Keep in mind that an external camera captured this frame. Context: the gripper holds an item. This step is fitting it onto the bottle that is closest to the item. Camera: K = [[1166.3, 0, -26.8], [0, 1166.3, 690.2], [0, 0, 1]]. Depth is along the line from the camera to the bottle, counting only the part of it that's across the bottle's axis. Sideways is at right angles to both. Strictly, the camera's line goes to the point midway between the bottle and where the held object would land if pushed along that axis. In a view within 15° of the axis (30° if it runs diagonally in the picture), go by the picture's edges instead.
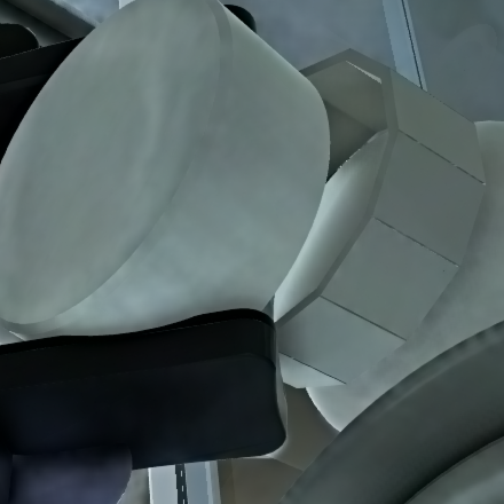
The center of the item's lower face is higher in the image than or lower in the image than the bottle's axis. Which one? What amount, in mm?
lower, 8.1 mm
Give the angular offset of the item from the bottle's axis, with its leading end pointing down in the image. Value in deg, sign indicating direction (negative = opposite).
6
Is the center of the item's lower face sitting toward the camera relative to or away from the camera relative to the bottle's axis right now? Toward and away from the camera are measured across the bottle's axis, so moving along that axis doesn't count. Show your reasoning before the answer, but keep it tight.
Leading end at (188, 234), bottle at (277, 204)
Gap along the axis ≈ 7.0 mm
Pushed straight on, it lands at (228, 256)
Its miss has a component of 17.8 px away from the camera
Scale that way ≈ 4.02 px/mm
Offset = 17.8 / 4.02 = 4.4 mm
Answer: away
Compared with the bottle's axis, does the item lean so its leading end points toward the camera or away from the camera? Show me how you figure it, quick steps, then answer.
If it were straight, the item would be seen about 61° from end-on
It's seen about 56° from end-on
Its rear end leans 61 - 56 = 5° toward the camera, so its leading end points away from the camera
Answer: away
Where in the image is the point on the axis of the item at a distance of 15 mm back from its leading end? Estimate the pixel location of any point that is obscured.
(106, 175)
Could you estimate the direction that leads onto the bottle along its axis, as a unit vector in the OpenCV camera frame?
[0.86, 0.22, 0.46]
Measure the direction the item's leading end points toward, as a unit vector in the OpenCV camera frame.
[0.78, 0.26, 0.57]
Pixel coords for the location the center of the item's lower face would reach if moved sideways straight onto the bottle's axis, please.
(236, 181)
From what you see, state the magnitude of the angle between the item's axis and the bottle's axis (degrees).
8°
